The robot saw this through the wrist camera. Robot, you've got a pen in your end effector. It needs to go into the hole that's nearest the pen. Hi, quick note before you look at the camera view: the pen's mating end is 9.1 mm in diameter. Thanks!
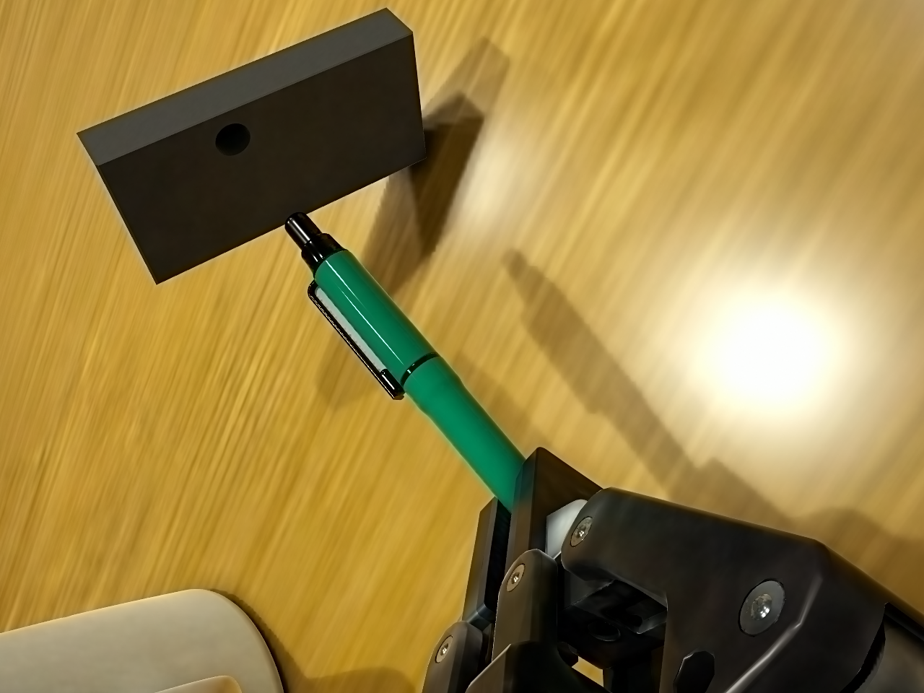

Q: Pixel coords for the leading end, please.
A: (293, 219)
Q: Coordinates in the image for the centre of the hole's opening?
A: (233, 139)
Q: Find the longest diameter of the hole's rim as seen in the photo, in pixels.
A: 37 px
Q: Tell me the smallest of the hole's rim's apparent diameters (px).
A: 30 px
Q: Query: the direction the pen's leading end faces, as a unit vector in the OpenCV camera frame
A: [-0.62, -0.70, 0.36]
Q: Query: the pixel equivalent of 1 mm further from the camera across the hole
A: 3.1
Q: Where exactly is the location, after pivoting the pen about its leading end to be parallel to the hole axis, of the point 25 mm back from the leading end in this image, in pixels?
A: (339, 281)
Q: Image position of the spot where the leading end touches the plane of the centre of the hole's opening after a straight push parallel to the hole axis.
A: (244, 154)
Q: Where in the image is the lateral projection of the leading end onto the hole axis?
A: (282, 205)
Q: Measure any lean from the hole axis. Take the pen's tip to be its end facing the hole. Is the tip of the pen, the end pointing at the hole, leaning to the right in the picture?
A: No
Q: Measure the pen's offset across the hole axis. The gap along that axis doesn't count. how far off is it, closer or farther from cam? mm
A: farther, 6.1 mm
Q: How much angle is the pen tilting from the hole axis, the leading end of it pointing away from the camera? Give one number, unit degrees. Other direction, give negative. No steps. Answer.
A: -10
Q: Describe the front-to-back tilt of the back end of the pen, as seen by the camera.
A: Leaning away from the camera
